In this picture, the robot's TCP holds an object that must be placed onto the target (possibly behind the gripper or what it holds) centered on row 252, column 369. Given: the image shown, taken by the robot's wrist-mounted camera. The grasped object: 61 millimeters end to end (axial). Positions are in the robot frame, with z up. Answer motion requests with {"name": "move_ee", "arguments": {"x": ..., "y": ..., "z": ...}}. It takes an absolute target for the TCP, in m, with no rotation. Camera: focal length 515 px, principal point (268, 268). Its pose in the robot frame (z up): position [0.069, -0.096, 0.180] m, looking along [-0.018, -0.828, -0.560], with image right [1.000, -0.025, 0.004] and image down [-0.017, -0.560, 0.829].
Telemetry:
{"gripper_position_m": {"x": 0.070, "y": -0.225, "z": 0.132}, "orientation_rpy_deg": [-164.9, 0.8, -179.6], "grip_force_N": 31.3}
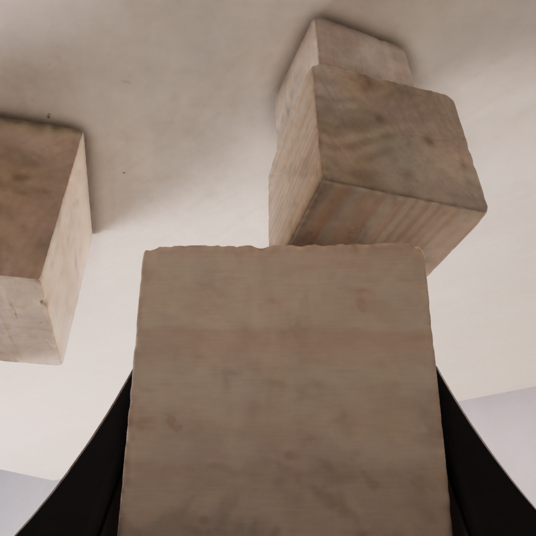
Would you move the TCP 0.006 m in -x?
{"name": "move_ee", "arguments": {"x": 0.064, "y": -0.225, "z": 0.132}}
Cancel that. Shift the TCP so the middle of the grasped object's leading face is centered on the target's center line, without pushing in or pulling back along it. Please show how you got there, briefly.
Now at {"x": 0.070, "y": -0.225, "z": 0.132}
Move by {"x": 0.026, "y": -0.007, "z": 0.000}
x: 0.070 + 0.026 = 0.096
y: -0.225 - 0.007 = -0.232
z: 0.132 + 0.000 = 0.132
Answer: {"name": "move_ee", "arguments": {"x": 0.096, "y": -0.232, "z": 0.132}}
